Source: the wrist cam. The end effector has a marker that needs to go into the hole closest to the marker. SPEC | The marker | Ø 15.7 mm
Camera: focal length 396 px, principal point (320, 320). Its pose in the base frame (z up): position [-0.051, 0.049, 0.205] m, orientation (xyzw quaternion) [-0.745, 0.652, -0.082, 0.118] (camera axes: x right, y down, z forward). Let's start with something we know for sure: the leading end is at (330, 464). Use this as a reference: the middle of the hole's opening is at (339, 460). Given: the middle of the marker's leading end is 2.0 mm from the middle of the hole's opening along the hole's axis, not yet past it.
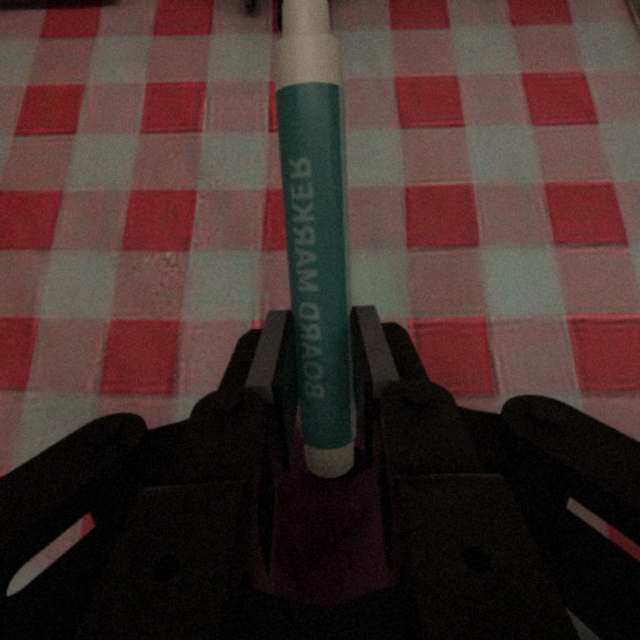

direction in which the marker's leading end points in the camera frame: [0.05, 0.97, 0.25]
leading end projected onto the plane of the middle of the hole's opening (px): (330, 470)

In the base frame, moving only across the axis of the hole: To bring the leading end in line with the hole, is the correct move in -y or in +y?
-y

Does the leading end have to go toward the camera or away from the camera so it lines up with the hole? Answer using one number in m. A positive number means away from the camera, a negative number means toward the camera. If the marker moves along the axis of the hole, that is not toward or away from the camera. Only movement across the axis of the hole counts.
0.0049

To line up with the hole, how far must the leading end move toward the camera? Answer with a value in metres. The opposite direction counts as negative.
-0.0049

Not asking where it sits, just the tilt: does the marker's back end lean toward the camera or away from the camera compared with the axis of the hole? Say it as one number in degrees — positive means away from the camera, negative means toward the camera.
-1

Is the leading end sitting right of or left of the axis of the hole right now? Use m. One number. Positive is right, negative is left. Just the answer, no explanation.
-0.0027

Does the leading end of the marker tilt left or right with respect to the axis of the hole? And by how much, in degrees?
0 deg

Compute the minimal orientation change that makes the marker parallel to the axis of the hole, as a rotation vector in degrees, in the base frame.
[0, 1, 0]

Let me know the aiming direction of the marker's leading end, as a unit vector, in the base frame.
[-0.84, -0.16, -0.51]

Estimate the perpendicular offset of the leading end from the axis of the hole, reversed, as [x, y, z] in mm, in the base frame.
[2.8, -2.3, -4.2]

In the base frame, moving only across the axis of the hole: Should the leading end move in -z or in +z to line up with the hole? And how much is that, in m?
0.0042 m -z
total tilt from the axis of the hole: 1 deg
